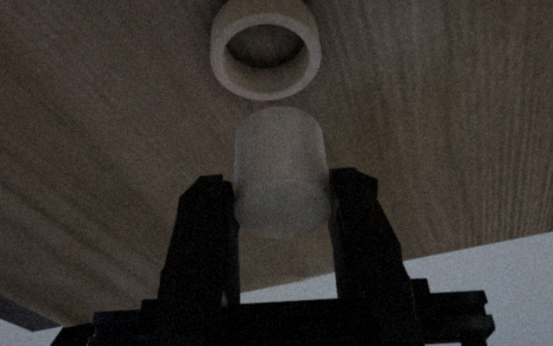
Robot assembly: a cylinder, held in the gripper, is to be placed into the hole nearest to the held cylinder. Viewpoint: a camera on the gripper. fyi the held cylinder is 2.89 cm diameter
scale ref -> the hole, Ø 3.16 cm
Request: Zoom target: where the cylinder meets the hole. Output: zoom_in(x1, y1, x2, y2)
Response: zoom_in(130, 0, 440, 310)
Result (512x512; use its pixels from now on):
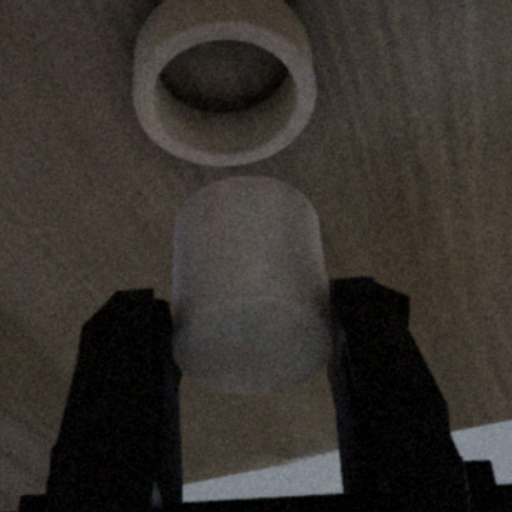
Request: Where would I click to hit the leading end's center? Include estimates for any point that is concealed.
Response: (246, 229)
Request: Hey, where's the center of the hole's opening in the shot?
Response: (225, 101)
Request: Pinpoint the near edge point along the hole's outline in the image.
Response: (221, 41)
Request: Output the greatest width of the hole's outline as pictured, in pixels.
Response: 143 px
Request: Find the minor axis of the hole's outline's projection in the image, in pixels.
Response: 112 px
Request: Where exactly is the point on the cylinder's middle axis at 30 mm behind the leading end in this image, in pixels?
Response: (253, 350)
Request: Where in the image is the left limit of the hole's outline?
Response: (153, 105)
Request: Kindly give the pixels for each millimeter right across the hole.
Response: 4.5
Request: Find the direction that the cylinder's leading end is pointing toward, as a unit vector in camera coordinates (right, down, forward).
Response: [-0.04, -0.75, 0.66]
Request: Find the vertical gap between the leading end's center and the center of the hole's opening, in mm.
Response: 35 mm
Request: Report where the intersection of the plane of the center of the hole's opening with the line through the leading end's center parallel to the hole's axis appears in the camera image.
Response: (238, 112)
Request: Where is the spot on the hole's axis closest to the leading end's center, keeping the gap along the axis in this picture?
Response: (231, 219)
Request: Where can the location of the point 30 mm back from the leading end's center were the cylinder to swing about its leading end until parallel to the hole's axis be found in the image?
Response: (254, 356)
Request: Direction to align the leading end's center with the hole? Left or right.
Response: Left
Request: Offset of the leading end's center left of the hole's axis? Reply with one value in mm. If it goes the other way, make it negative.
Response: -3
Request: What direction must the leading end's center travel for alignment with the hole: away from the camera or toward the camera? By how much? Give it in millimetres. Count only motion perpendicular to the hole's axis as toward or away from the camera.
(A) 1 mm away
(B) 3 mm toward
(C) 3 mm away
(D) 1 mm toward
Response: B
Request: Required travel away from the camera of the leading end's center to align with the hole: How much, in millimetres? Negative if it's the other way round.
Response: -3
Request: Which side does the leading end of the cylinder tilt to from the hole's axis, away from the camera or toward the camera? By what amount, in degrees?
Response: Away, 4°
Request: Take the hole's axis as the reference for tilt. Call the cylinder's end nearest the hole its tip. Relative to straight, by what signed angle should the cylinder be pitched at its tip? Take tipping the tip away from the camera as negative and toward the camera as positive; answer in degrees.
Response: +4°
